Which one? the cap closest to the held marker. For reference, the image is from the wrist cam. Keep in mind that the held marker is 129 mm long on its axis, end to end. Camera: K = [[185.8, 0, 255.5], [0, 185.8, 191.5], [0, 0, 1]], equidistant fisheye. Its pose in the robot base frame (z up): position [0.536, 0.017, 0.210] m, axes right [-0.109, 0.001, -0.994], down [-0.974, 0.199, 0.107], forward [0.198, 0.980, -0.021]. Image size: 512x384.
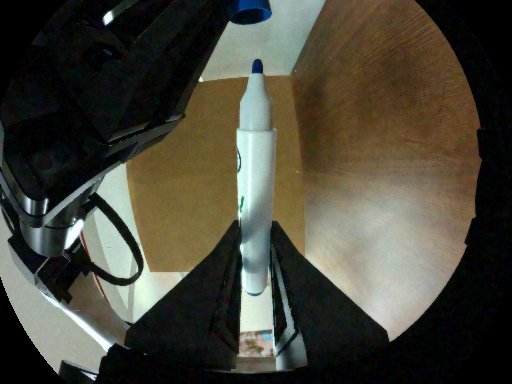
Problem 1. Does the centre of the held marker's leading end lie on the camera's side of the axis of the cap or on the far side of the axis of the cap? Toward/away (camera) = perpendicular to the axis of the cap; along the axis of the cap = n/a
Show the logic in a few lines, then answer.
Leading end at [257, 58], cap at [250, 16]
Gap along the axis ≈ 16.9 mm
Pushed straight in, it lands at [250, 20]
Its miss has a component of 3.8 px away from the camera
Scale that way ≈ 1.05 px/mm
Offset = 3.8 / 1.05 = 3.6 mm
Answer: Far side
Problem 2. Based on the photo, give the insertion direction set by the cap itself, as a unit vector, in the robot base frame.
[0.78, -0.62, 0.06]
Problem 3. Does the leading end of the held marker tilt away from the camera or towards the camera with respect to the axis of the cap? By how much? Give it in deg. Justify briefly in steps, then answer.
If it were straight, the held marker would be seen about 76° from end-on
It's seen about 76° from end-on
Its tail end leans 76 - 76 = 0°
Answer: 0 deg
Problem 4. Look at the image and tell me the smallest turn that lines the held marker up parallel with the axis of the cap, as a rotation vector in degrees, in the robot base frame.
[-6, -7, 0]
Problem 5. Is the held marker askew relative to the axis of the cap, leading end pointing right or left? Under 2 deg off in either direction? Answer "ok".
Right
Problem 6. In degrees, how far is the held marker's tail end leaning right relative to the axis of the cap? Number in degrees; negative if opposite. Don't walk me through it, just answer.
-9
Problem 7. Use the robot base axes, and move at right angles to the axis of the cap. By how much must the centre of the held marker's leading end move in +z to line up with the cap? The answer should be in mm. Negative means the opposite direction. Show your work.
Move right ≈ 0.2 mm, along [-0.02, -0.13, -0.99]
Move away from the camera ≈ -3.7 mm, along [0.62, 0.77, -0.11]
z: 0.2 × -0.99 + -3.7 × -0.11 = 0.2 mm
Answer: 0.2
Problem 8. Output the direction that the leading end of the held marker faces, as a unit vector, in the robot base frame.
[0.78, -0.62, -0.10]
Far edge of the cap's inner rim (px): [251, 23]
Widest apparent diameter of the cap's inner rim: 38 px
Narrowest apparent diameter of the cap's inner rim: 15 px
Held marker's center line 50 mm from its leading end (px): [255, 181]
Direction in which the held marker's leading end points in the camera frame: [0.01, -0.89, -0.45]
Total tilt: 9 deg
